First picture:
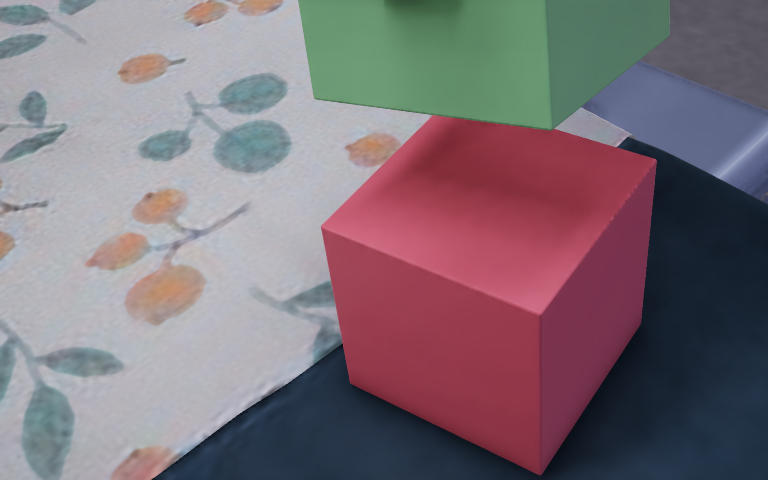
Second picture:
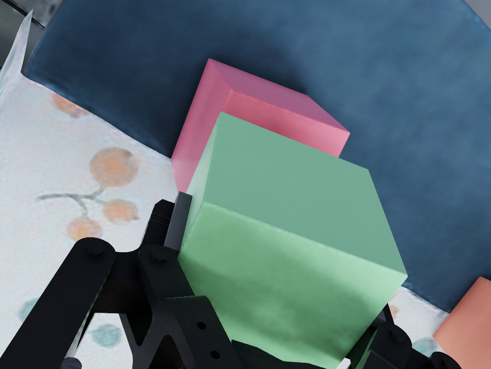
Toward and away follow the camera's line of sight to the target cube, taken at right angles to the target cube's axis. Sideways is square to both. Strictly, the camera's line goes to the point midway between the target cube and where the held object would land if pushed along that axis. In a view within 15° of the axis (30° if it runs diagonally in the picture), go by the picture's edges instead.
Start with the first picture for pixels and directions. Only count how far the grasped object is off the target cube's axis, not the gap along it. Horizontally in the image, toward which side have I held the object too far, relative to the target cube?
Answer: The right.
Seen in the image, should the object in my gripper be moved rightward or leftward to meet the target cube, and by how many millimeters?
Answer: Leftward, 2.4 mm
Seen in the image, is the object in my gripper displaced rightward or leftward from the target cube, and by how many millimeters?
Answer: Rightward, 2.4 mm
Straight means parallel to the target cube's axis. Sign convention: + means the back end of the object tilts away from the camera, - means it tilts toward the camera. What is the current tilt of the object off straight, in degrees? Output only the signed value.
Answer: +14.8
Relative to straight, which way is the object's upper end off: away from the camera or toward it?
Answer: Its upper end is off away from the camera.
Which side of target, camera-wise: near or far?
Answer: Far.
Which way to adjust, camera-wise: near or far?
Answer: Near.
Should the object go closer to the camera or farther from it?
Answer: Closer
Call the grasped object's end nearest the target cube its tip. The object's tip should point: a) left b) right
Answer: a
